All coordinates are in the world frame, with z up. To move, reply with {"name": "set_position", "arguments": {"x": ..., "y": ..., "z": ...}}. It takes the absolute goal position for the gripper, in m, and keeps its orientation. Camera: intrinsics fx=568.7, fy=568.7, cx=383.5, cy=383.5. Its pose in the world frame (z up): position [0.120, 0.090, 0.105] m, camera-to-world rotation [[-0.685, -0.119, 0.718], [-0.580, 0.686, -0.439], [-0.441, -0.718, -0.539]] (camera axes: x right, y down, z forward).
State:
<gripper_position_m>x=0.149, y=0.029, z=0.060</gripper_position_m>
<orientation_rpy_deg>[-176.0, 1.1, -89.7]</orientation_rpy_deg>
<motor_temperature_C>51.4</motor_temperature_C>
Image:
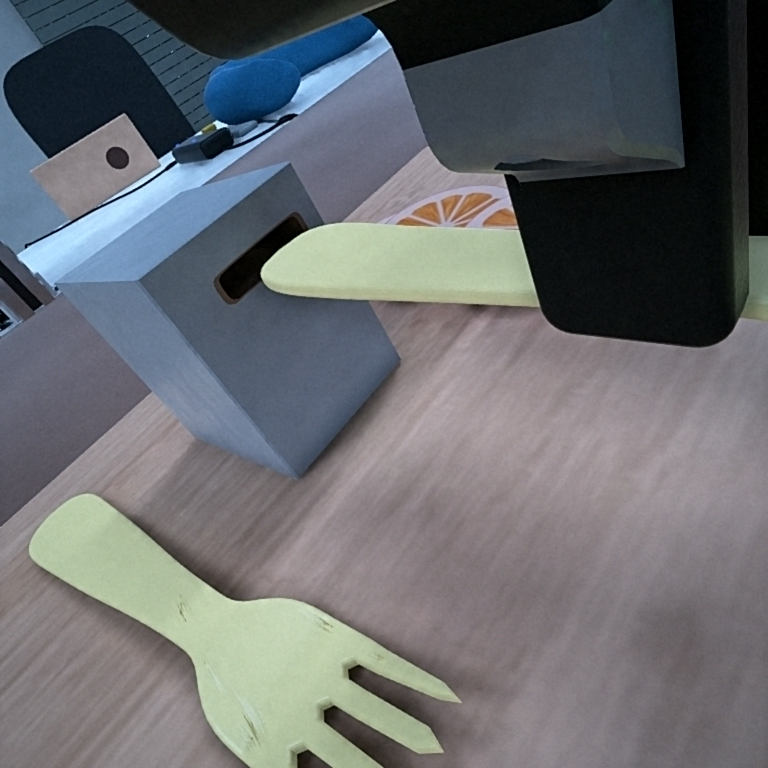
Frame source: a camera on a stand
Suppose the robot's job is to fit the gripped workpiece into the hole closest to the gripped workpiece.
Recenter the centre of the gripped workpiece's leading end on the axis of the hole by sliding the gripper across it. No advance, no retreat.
{"name": "set_position", "arguments": {"x": 0.149, "y": 0.029, "z": 0.060}}
